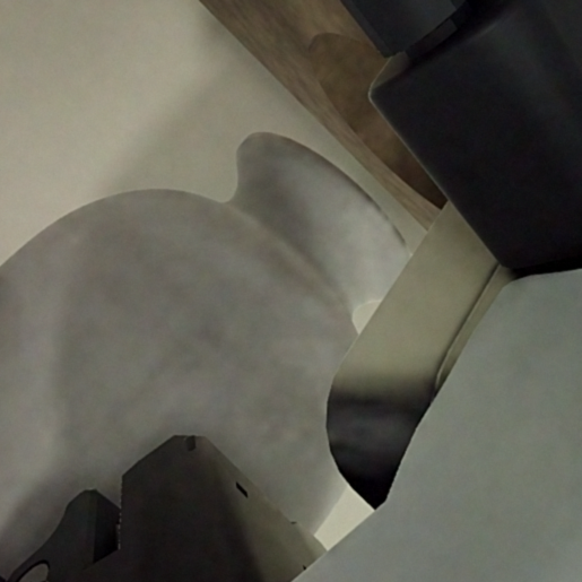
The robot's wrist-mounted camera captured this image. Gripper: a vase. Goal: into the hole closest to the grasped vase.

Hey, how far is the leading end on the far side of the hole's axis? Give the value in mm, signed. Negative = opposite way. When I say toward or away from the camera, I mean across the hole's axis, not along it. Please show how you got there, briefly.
Leading end at (326, 219), hole at (412, 143)
Gap along the axis ≈ 25.4 mm
Pushed straight in, it lands at (411, 124)
Its miss has a component of 12.5 px nearer to the camera
Scale that way ≈ 1.48 px/mm
Offset = 12.5 / 1.48 = 8.4 mm
Answer: -8.4
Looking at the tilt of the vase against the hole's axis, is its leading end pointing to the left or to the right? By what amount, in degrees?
1° left
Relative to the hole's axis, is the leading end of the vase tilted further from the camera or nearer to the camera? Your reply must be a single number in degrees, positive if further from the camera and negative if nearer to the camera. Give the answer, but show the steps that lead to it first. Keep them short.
If it were straight, the vase would be seen about 82° from end-on
It's seen about 69° from end-on
Its rear end leans 82 - 69 = 13° nearer to the camera, so its leading end points further from the camera
Answer: 13
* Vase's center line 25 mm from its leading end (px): (247, 307)
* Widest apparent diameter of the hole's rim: 286 px
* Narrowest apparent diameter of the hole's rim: 87 px
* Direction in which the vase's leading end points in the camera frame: [0.65, -0.75, 0.13]
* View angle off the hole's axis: 74°
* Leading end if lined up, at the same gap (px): (332, 231)
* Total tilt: 13°
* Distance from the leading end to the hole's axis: 8.9 mm
